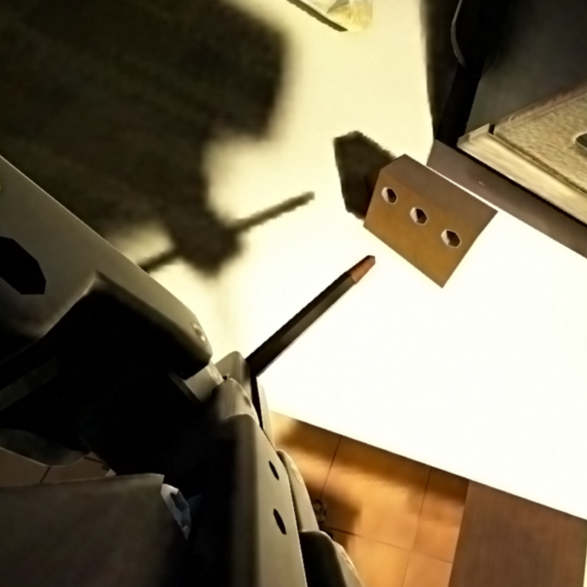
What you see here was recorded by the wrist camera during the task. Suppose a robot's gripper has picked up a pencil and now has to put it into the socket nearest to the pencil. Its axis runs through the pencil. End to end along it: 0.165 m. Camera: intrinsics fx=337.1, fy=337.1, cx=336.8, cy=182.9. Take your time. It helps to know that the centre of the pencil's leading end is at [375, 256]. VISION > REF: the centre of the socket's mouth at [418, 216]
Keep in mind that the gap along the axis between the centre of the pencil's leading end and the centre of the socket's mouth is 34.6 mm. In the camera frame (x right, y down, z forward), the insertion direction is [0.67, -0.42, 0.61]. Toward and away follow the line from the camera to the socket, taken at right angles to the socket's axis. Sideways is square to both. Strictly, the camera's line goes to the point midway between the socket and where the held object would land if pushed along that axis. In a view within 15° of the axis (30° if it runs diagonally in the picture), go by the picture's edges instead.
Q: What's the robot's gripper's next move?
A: Move the pencil 4 mm toward the viewer. Then guide it straight in.
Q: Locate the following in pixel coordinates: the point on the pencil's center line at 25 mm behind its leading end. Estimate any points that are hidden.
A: [338, 289]
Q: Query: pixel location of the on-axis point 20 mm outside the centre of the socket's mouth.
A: [396, 235]
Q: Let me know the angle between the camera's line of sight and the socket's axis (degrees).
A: 45
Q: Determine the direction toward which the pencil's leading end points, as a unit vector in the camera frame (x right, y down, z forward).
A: [0.68, -0.42, 0.60]
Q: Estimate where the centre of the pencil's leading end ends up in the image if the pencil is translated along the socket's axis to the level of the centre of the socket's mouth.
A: [414, 220]
